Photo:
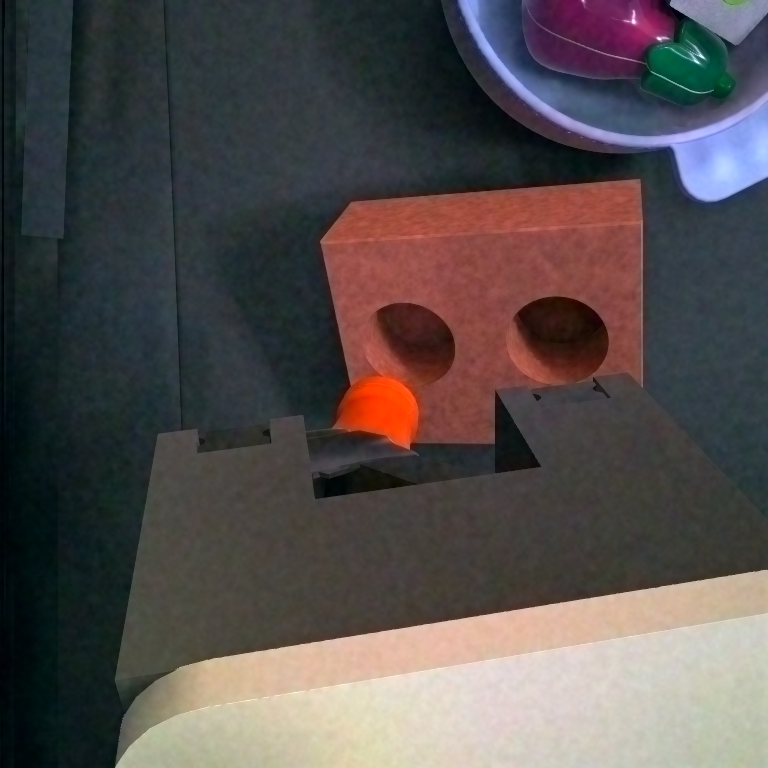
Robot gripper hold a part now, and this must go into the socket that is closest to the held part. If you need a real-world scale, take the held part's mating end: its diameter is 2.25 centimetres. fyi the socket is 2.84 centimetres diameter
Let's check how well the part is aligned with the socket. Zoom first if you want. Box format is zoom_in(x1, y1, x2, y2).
zoom_in(310, 190, 550, 430)
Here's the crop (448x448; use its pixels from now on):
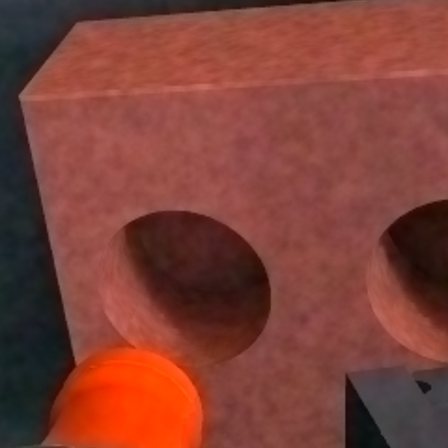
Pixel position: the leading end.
[131, 409]
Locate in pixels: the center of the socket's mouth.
[183, 290]
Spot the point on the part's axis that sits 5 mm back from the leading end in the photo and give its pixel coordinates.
[126, 427]
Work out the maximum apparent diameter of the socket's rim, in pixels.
178 px
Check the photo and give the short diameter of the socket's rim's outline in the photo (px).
151 px
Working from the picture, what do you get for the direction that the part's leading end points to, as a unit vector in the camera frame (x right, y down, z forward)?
[0.15, -0.46, 0.88]
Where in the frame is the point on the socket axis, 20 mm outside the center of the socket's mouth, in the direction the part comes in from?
[154, 356]
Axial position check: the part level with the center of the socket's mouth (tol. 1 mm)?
no
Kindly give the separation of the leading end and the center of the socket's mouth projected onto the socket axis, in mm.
36.7 mm
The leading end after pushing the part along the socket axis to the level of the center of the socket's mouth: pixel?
[187, 282]
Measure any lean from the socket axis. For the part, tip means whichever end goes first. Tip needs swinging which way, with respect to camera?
Toward the camera.
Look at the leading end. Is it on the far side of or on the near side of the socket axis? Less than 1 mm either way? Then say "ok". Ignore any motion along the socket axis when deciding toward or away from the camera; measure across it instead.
near side
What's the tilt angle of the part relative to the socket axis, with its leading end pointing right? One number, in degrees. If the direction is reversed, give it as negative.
-3
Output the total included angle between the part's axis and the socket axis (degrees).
7°
